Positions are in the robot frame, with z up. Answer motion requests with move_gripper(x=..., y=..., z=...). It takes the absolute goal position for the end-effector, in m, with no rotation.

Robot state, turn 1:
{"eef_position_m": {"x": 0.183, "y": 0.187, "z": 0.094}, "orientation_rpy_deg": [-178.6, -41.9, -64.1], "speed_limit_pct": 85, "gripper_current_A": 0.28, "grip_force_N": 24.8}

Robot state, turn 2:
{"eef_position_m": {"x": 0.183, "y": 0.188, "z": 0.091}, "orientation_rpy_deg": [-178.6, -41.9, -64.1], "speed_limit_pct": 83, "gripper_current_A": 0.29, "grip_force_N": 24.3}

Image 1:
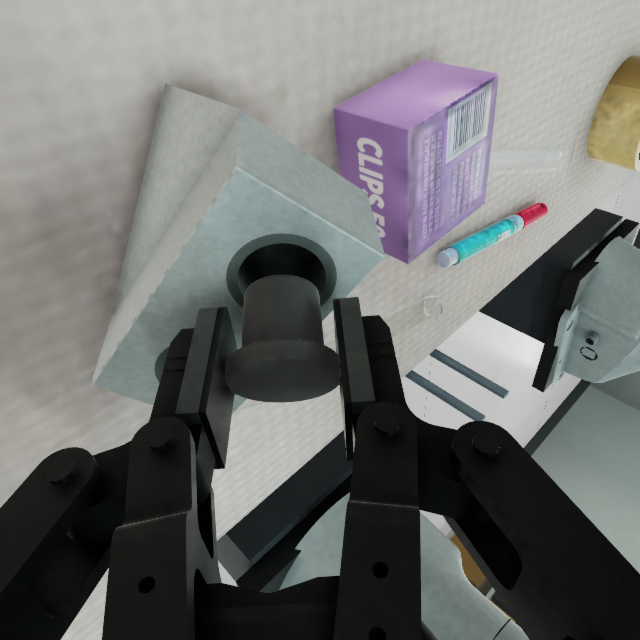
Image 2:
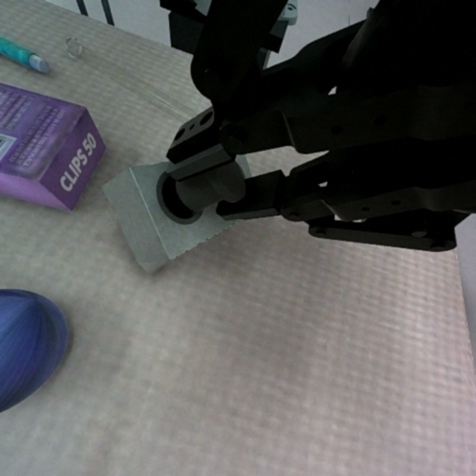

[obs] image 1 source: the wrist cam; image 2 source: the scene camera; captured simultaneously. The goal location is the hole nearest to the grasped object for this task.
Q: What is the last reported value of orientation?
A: [-178.6, -41.9, -64.1]
